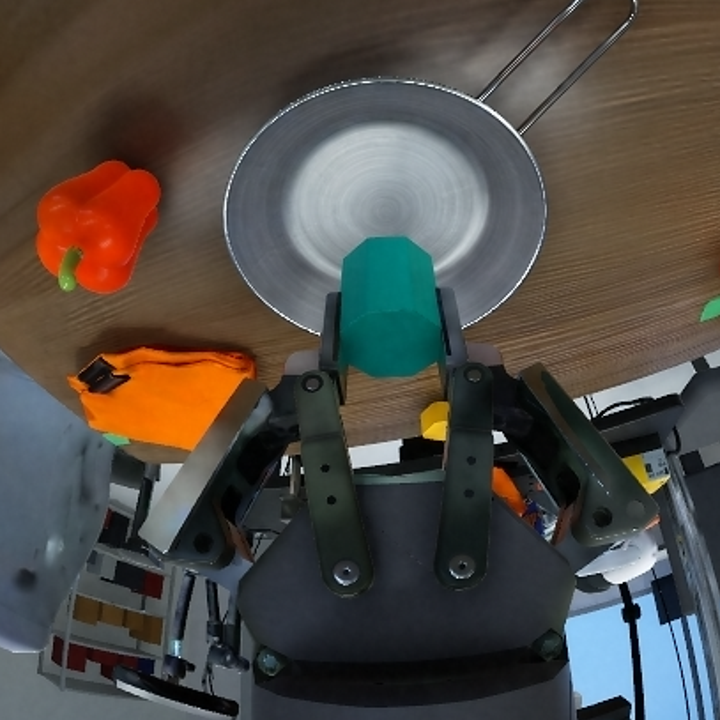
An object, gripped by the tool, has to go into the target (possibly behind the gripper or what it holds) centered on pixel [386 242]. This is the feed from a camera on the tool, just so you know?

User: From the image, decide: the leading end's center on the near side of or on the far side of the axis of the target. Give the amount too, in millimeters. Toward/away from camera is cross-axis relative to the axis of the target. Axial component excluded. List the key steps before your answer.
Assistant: Leading end at (387, 272), target at (386, 242)
Gap along the axis ≈ 4.9 mm
Pushed straight in, it lands at (387, 265)
Its miss has a component of 22.7 px to the far side
Scale that way ≈ 1.86 px/mm
Offset = 22.7 / 1.86 = 12.2 mm
Final answer: far side, 12.2 mm
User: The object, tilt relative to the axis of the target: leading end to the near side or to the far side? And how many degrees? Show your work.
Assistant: If it were straight, the object would be seen about 41° from end-on
It's seen about 41° from end-on
Its back end leans 41 - 41 = 0°
Final answer: 0°
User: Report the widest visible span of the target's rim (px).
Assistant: 313 px
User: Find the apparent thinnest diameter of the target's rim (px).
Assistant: 257 px
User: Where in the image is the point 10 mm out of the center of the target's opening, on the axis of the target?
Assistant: (386, 257)
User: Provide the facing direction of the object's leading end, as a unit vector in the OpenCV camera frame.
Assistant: [-0.04, -0.67, 0.75]
